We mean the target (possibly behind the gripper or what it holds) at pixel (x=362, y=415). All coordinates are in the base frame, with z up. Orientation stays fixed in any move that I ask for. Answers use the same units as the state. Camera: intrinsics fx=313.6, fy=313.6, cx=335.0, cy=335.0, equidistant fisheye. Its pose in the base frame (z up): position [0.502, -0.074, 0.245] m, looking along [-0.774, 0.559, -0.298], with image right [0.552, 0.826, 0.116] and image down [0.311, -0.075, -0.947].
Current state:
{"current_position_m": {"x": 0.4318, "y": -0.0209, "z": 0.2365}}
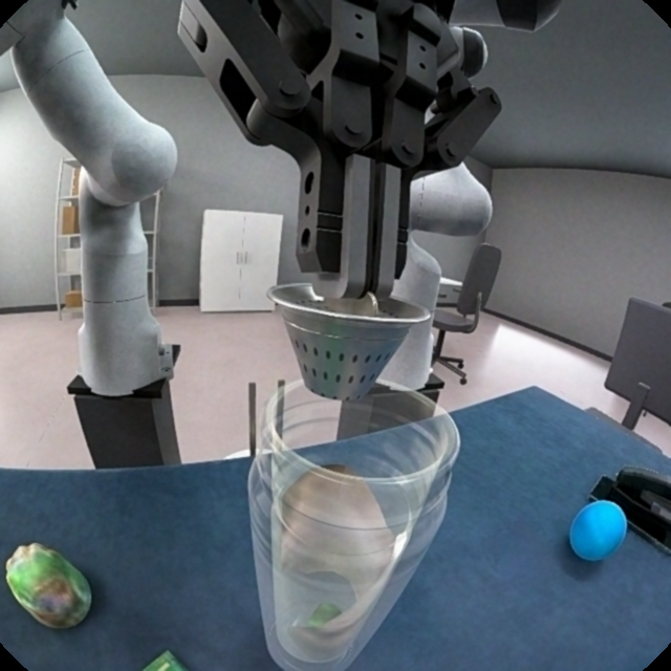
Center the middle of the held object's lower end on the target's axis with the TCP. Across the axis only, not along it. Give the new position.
{"x": 0.4473, "y": -0.0225, "z": 0.2365}
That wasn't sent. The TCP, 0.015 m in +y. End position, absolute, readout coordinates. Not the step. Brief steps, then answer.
Now at {"x": 0.4318, "y": -0.0209, "z": 0.2365}
Move by {"x": 0.0000, "y": 0.0150, "z": 0.0000}
x: 0.4318 + 0.0000 = 0.4318
y: -0.0209 + 0.0150 = -0.0059
z: 0.2365 + 0.0000 = 0.2365
Answer: {"x": 0.4318, "y": -0.0059, "z": 0.2365}
